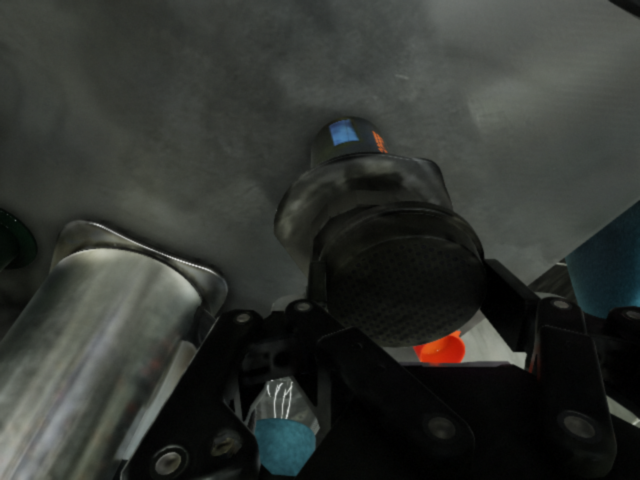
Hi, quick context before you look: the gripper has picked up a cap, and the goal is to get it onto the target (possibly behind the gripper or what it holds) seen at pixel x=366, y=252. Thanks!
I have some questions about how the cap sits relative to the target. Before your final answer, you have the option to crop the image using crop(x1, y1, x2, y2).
crop(220, 140, 500, 420)
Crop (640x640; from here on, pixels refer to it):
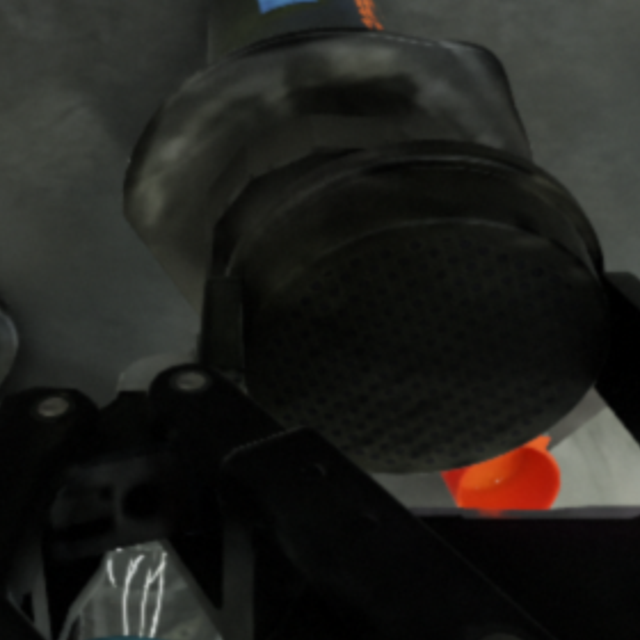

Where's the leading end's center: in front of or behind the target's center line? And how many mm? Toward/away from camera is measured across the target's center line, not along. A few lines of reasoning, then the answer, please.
Leading end at (407, 296), target at (334, 257)
Gap along the axis ≈ 30.6 mm
Pushed straight on, it lands at (383, 208)
Its miss has a component of 37.8 px toward the viewer
Scale that way ≈ 3.35 px/mm
Offset = 37.8 / 3.35 = 11.3 mm
So: In front, 11.3 mm

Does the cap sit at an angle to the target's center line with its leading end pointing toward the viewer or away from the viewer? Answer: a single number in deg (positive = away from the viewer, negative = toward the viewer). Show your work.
Leading end at (407, 296)
10 mm back along its center line: (416, 332)
If it were straight, that would be at (416, 331)
The difference has a component of 0.9 px away from the viewer
At about 3.73 px/mm, that's 0.9 / 3.73 = 0.2 mm
Its tail end leans asin(0.2 / 10) = 1° that way, so its leading end points toward the viewer
So: -1
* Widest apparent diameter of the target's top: 263 px
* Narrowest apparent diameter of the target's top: 203 px
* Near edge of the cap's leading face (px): (379, 145)
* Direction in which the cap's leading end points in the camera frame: [0.00, -0.62, 0.79]
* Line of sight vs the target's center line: 39°
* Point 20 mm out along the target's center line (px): (344, 314)
